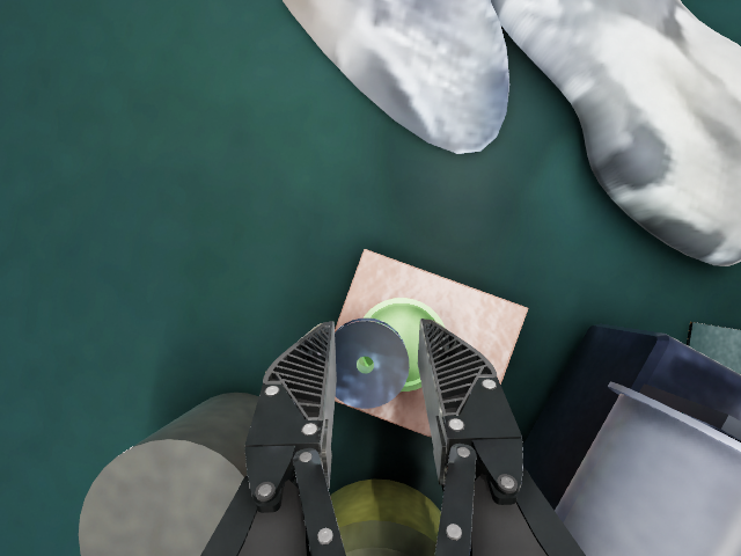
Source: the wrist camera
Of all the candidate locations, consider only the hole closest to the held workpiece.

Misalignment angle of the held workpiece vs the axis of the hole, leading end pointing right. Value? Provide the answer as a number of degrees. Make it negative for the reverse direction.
-1.0

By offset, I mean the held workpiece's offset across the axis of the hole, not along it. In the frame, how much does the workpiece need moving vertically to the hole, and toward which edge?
5.2 mm, toward the top edge

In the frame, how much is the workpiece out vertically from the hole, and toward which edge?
5.2 mm, toward the bottom edge
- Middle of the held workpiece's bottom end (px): (366, 358)
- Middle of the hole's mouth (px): (401, 344)
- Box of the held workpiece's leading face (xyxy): [325, 317, 407, 399]
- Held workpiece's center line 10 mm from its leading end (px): (365, 362)
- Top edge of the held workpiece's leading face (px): (366, 317)
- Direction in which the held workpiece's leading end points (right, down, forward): [0.02, -0.02, 1.00]

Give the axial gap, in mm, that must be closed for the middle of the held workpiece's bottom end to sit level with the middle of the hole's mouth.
Can't tell exactly when looking along the axis: roughly 4 to 27 mm. A side view would settle it.
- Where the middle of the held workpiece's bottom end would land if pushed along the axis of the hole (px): (367, 354)
